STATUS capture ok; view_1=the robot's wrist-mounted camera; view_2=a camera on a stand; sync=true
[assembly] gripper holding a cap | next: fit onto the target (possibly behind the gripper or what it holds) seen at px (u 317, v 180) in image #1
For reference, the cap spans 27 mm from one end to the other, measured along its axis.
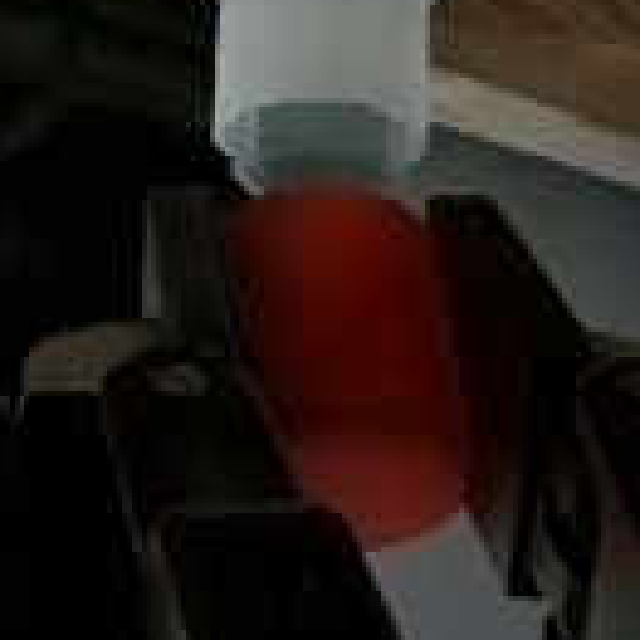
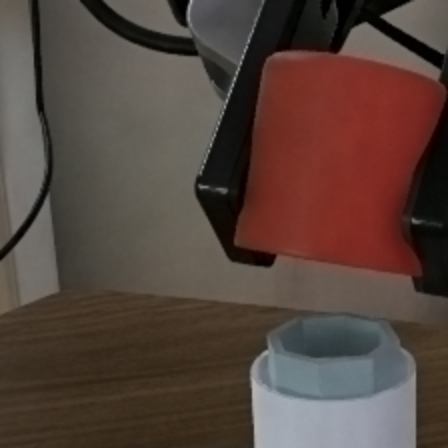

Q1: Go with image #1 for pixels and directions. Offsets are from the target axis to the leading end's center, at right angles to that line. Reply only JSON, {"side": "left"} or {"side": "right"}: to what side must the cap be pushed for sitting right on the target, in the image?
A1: {"side": "right"}
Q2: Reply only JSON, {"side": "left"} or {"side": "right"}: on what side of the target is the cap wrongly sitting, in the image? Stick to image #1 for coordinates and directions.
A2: {"side": "left"}
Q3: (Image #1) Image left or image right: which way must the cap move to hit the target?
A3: Image right
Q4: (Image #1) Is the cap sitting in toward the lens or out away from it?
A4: in
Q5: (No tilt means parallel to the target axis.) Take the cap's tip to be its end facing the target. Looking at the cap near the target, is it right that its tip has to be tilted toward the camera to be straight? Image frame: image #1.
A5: Yes
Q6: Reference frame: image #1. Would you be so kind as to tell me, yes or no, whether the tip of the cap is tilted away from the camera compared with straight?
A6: Yes
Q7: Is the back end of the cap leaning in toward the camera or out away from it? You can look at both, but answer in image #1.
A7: toward
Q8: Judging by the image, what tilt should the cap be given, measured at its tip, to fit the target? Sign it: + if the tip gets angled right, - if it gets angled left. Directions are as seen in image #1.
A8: 8°
